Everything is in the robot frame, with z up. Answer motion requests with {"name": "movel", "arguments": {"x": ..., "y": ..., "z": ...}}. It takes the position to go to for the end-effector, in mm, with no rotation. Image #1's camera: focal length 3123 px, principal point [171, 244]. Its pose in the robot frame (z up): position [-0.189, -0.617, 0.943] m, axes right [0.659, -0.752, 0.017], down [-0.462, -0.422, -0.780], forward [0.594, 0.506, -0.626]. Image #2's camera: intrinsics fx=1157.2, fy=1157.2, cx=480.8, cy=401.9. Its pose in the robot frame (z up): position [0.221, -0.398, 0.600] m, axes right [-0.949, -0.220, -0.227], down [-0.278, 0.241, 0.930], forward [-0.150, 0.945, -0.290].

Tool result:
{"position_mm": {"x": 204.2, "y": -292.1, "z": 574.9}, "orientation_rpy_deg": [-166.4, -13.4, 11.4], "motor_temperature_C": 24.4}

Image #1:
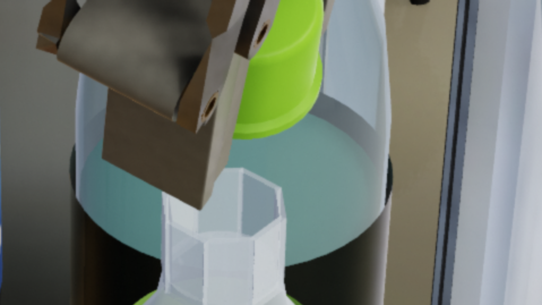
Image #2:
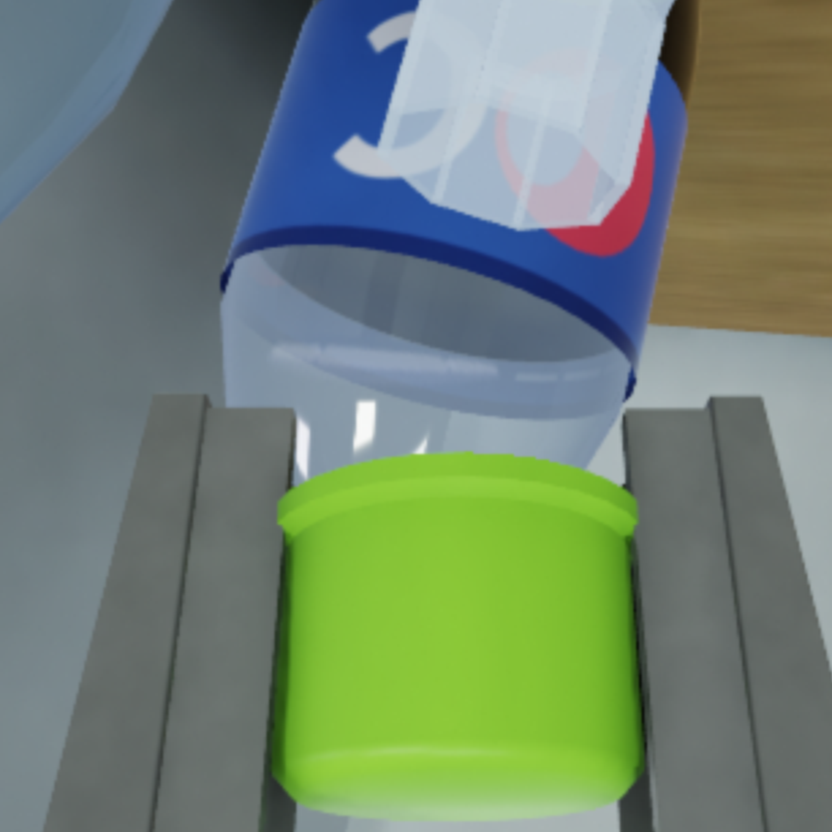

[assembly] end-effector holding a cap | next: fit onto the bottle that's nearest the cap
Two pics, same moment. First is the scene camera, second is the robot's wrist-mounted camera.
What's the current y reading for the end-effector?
-292.1 mm
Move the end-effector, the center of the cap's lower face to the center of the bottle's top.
{"name": "movel", "arguments": {"x": 207.9, "y": -286.5, "z": 536.7}}
